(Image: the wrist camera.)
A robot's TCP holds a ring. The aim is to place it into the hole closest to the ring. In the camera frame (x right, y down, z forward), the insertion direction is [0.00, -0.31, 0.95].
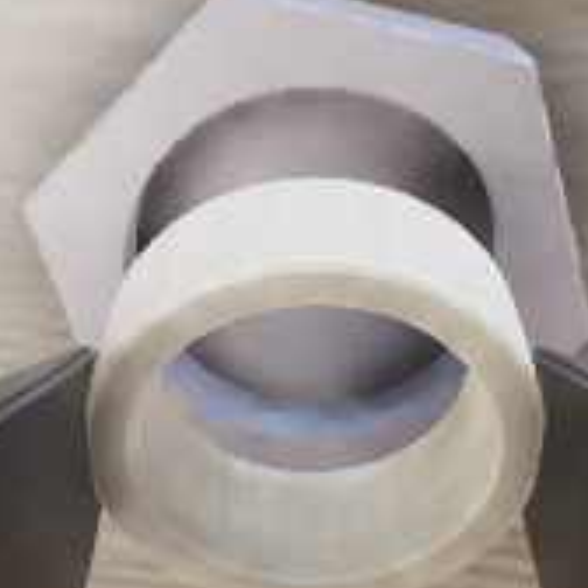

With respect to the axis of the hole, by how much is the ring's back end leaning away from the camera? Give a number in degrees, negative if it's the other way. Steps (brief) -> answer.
If it were straight, the ring would be seen about 27° from end-on
It's seen about 38° from end-on
Its back end leans 38 - 27 = 11° away from the camera, so its leading end points towards the camera
=> +11
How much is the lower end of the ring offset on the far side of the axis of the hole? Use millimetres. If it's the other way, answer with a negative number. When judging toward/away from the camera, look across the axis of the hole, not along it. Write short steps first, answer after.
Leading end at [313, 355], hole at [315, 274]
Gap along the axis ≈ 16.4 mm
Pushed straight in, it lands at [313, 292]
Its miss has a component of 17.8 px away from the camera
Scale that way ≈ 7.76 px/mm
Offset = 17.8 / 7.76 = 2.3 mm
=> +2.3
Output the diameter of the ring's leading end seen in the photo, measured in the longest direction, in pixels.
409 px
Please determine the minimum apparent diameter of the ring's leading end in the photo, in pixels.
324 px
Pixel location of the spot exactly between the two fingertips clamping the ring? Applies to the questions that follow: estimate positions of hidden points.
[303, 381]
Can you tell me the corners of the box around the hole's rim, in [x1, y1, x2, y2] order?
[123, 86, 507, 440]
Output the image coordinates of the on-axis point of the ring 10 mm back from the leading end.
[314, 421]
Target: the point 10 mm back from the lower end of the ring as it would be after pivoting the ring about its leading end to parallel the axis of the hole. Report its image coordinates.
[313, 404]
